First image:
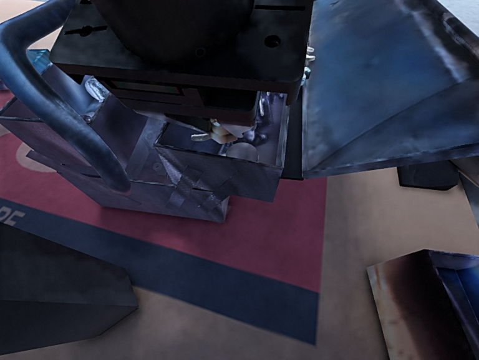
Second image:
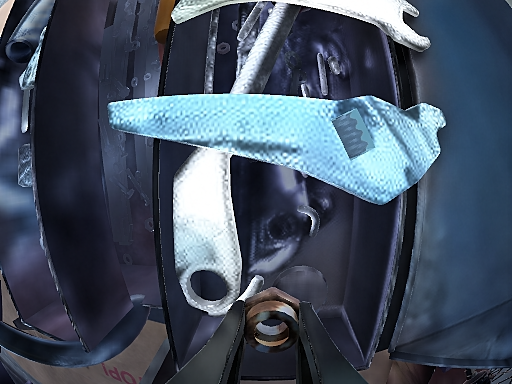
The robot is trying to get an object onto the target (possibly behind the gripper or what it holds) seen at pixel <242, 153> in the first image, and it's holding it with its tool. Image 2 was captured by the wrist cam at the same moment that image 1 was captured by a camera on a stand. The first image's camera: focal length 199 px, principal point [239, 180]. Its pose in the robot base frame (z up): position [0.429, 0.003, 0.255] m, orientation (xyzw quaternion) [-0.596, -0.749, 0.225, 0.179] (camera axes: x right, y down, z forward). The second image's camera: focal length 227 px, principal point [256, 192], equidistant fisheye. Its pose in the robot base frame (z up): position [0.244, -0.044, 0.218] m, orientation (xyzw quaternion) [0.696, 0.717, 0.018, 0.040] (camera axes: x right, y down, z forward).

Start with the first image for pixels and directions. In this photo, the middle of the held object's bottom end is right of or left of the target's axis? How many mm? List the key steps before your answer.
Leading end at [225, 133], target at [242, 153]
Gap along the axis ≈ 19.5 mm
Pushed straight on, it lands at [226, 149]
Its miss has a component of 15.8 px left
Scale that way ≈ 1.05 px/mm
Offset = 15.8 / 1.05 = 15.0 mm
So: 15.0 mm left

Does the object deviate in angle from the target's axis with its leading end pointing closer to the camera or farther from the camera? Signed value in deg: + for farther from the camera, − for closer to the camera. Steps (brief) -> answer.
Leading end at [225, 133]
10 mm back along its center line: [224, 124]
If it were straight, that would be at [224, 125]
The difference has a component of 0.6 px farther from the camera
At about 0.81 px/mm, that's 0.6 / 0.81 = 0.7 mm
Its back end leans asin(0.7 / 10) = 4° that way, so its leading end points closer to the camera
So: -4

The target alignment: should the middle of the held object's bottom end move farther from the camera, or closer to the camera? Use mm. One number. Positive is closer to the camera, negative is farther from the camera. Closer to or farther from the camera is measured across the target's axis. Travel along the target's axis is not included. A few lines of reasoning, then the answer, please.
The first image: leading end at [225, 133], target at [242, 153]
The second image: leading end at [271, 313], target at [300, 295]
Let g be the gap along the axis, d the offset away from the first image's camera, and s the offset to the right in the first image
s ≈ -15.1 mm
In the first image it looks 16.8 mm out along the axis: 0.66 g + 0.75 d + 0.05 s = 16.8
In the second image it looks 4.3 mm out along the axis: 0.53 g - 0.84 d + 0.06 s = 4.3
Solving: g = 19.6 mm, d = 6.2 mm
So: 6.2

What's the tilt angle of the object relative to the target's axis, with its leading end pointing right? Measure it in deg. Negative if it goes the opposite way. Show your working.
Leading end at [225, 133]
10 mm back along its center line: [224, 124]
If it were straight, that would be at [224, 125]
The difference has a component of 0.2 px left
At about 1.19 px/mm, that's 0.2 / 1.19 = 0.2 mm
Its back end leans asin(0.2 / 10) = 1° that way, so its leading end points right
So: 1
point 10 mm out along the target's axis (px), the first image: [242, 146]
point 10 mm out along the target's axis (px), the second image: [303, 305]
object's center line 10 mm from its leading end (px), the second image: [271, 325]
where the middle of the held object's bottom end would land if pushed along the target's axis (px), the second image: [270, 292]

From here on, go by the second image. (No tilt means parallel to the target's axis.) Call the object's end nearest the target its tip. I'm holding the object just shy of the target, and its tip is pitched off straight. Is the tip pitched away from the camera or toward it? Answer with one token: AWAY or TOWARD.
AWAY

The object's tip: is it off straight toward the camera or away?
Away, by 4°.
